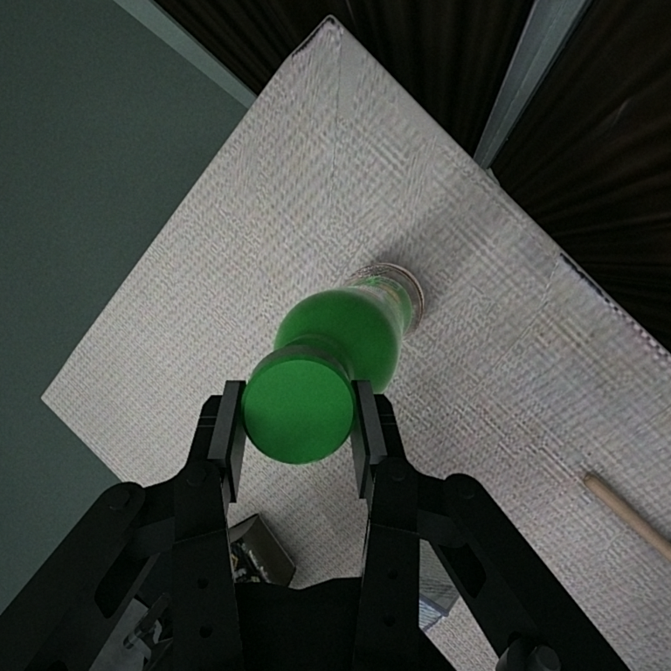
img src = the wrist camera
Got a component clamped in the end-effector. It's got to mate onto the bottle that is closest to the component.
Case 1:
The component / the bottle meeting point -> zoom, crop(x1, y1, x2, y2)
crop(230, 260, 410, 440)
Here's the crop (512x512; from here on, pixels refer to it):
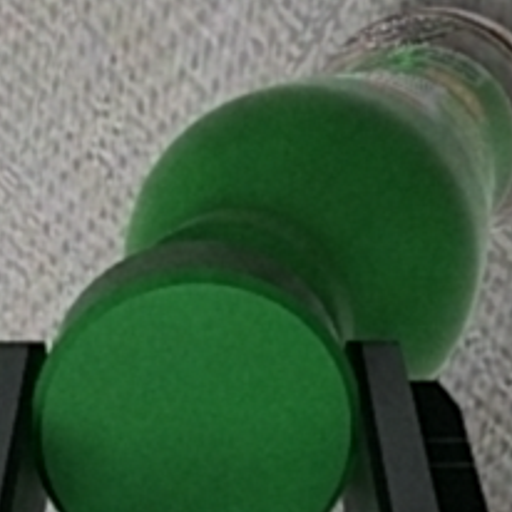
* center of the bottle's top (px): [219, 341]
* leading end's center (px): [197, 385]
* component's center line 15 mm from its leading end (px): [197, 425]
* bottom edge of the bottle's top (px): [220, 452]
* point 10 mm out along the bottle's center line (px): [197, 363]
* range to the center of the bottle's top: 16.7 cm
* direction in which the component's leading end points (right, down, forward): [-0.09, -0.19, 0.98]
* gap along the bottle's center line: 10.1 mm
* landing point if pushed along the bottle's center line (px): [218, 361]
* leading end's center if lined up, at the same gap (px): [197, 363]

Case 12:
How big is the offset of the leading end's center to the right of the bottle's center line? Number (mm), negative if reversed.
-0.1

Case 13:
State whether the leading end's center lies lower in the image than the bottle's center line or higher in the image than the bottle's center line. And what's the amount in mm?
lower, 3.0 mm

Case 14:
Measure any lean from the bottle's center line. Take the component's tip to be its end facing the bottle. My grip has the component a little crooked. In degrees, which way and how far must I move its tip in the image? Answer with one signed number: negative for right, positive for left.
-18°

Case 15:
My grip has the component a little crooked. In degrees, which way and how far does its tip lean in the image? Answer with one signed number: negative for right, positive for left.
18°
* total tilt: 18°
